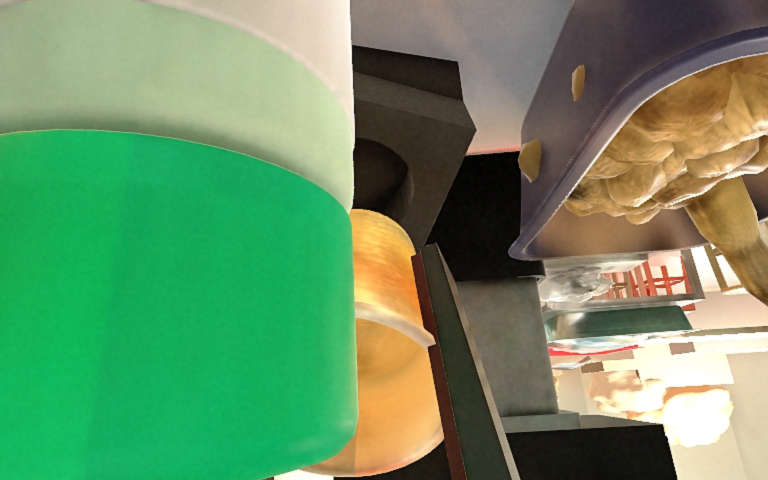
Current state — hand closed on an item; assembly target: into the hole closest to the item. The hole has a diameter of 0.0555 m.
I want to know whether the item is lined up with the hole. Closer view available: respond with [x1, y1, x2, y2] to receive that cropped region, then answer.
[210, 50, 460, 300]
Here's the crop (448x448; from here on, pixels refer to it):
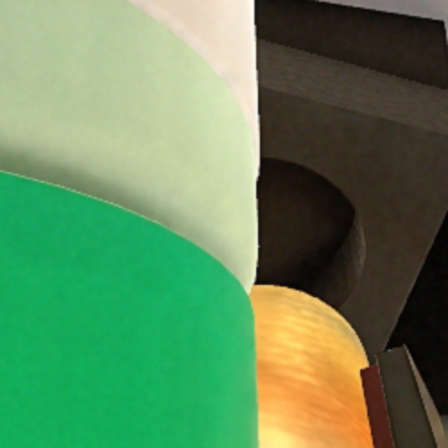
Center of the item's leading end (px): [265, 375]
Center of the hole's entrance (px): [257, 255]
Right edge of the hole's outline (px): [365, 256]
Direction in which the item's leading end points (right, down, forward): [0.01, -0.47, 0.88]
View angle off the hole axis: 34°
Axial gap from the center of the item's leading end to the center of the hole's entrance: 40.4 mm
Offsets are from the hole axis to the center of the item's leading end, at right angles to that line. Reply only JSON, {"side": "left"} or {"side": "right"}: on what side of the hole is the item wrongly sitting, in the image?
{"side": "right"}
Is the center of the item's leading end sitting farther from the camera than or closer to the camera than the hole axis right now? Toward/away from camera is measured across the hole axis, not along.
Farther
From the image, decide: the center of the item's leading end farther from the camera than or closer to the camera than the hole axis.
Farther
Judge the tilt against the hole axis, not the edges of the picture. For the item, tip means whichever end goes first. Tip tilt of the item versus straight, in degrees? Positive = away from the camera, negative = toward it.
+12°
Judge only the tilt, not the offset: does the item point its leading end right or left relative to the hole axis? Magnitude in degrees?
4° right
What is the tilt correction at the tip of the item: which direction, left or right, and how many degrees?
Left, 4°
